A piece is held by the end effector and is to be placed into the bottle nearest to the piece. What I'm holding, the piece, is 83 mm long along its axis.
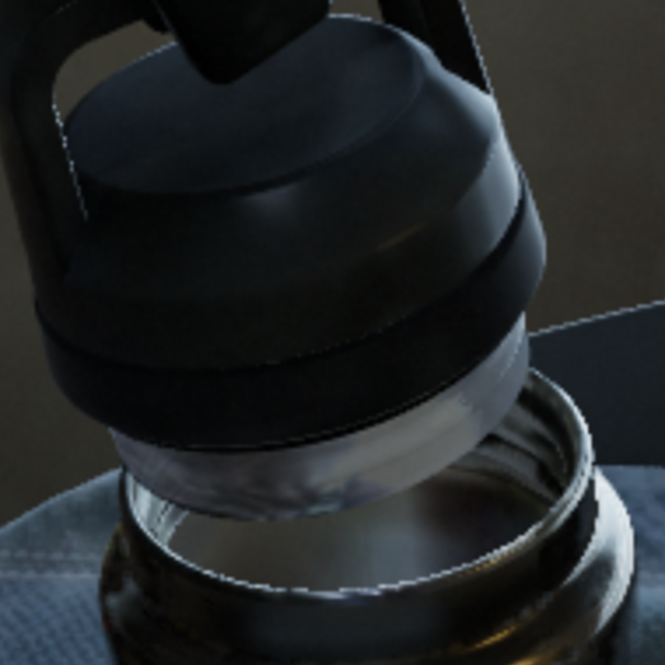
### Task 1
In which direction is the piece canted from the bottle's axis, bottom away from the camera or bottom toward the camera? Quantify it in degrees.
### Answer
away, 2.3 degrees
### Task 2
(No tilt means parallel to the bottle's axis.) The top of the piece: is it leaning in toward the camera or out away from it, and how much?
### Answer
In toward the camera, 2.3 degrees
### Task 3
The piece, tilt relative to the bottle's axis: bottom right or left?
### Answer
right
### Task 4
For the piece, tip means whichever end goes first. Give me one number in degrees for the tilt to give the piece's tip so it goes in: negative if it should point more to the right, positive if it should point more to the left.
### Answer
+7.3°
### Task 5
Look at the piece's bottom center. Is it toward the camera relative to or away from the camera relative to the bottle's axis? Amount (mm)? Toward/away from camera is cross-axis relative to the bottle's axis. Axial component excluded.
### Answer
away, 11.7 mm
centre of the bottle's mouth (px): (352, 454)
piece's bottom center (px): (319, 386)
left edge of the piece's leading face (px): (114, 432)
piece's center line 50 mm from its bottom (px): (242, 115)
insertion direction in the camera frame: [0.14, 0.88, 0.46]
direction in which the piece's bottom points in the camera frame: [0.26, 0.84, 0.48]
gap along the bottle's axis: 6.0 mm
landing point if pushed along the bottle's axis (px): (323, 418)
